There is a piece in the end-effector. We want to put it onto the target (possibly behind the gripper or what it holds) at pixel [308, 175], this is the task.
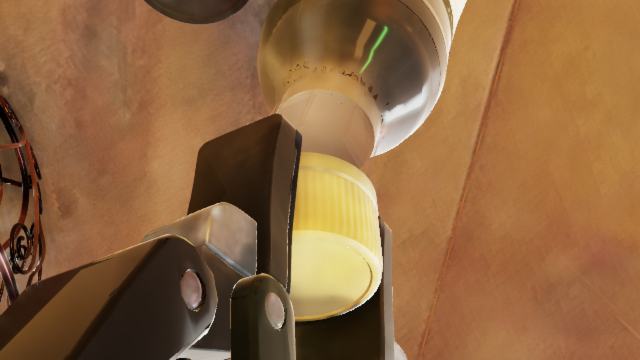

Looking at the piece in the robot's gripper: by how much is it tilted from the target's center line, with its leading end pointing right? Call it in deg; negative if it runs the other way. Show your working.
Leading end at [299, 205]
20 mm back along its center line: [300, 281]
If it were straight, that would be at [277, 265]
The difference has a component of 27.6 px right
At about 5.08 px/mm, that's 27.6 / 5.08 = 5.4 mm
Its rear end leans asin(5.4 / 20) = 16° that way, so its leading end points left
Answer: -16
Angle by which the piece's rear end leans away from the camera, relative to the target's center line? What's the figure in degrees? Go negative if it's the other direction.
9
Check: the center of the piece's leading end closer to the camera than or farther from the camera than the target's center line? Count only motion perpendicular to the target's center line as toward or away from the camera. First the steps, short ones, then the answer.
Leading end at [299, 205], target at [308, 175]
Gap along the axis ≈ 8.3 mm
Pushed straight on, it lands at [306, 184]
Its miss has a component of 8.4 px farther from the camera
Scale that way ≈ 3.57 px/mm
Offset = 8.4 / 3.57 = 2.4 mm
Answer: farther
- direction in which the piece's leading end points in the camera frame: [-0.03, -0.73, 0.68]
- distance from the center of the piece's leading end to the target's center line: 2.4 mm
